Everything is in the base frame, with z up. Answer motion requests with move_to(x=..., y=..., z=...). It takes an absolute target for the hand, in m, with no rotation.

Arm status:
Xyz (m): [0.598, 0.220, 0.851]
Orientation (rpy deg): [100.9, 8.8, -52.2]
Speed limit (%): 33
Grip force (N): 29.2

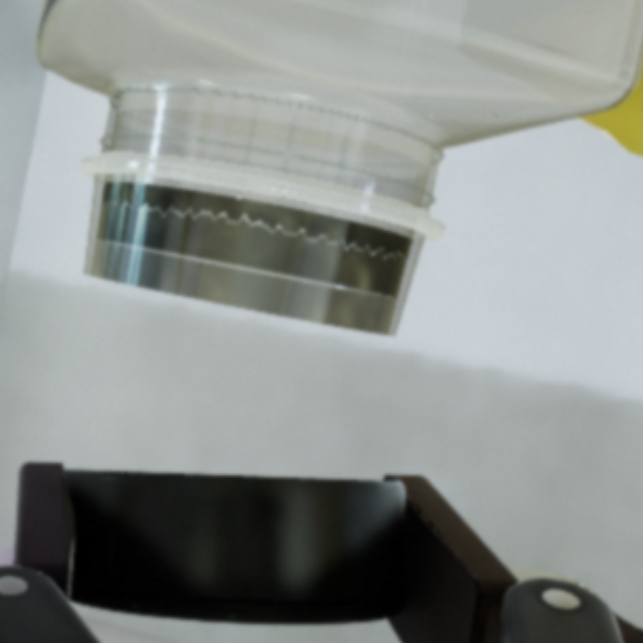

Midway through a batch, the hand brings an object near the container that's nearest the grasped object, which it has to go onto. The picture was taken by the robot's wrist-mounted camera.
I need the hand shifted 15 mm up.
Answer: move_to(x=0.598, y=0.220, z=0.866)
